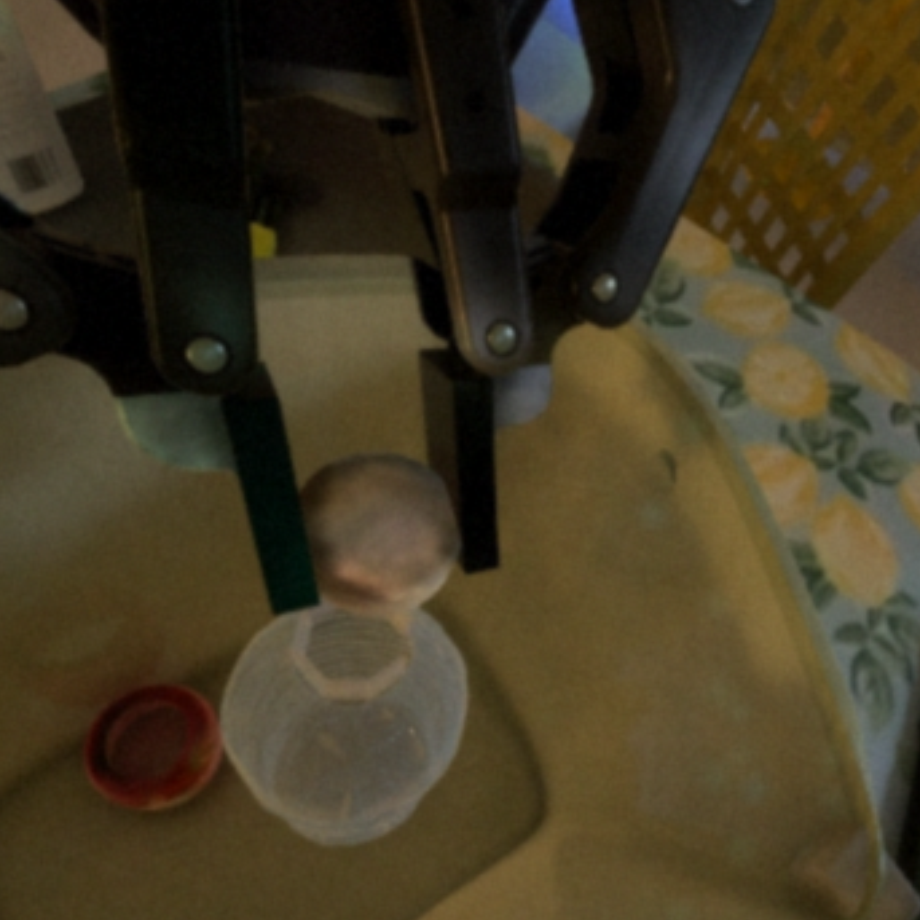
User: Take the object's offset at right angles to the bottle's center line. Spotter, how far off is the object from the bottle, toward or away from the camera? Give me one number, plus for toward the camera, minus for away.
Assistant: -12.0 mm

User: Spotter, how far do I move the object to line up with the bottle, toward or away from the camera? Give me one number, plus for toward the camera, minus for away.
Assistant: +12.0 mm

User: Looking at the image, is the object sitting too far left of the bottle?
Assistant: No

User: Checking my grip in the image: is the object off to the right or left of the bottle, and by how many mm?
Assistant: Right, 4.0 mm

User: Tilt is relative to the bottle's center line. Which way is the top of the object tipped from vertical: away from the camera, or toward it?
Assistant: toward

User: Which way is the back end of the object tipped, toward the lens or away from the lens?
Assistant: Toward the lens
